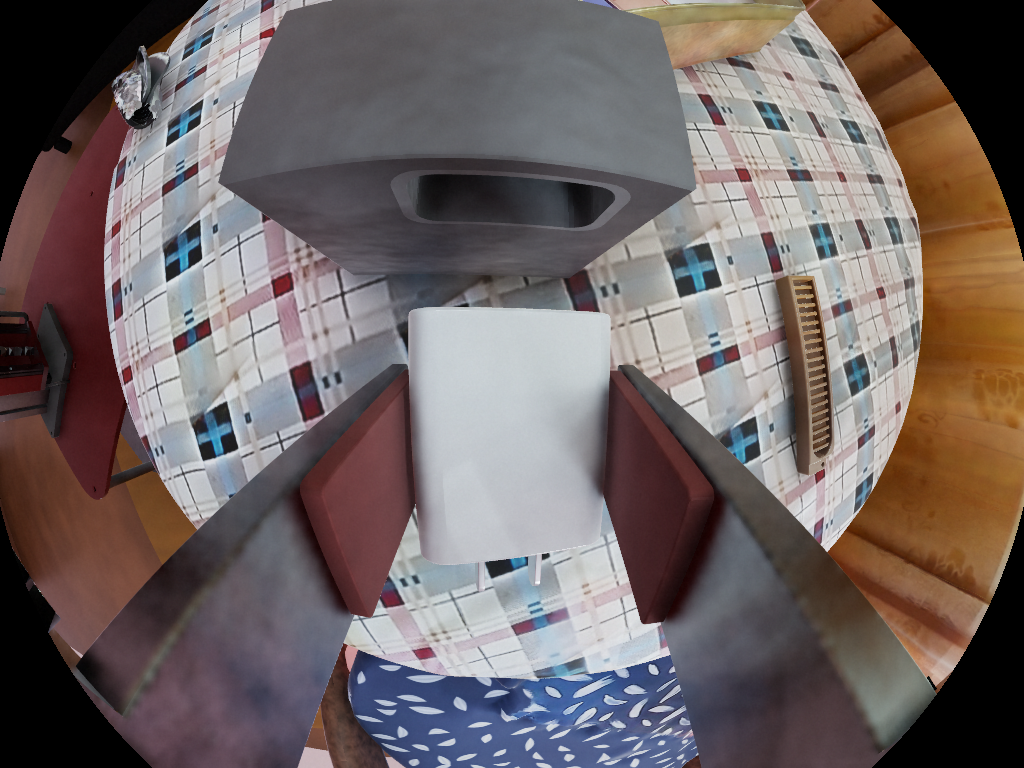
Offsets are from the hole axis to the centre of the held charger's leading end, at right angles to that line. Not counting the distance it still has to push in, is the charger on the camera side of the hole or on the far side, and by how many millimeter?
On the far side, 2 mm.
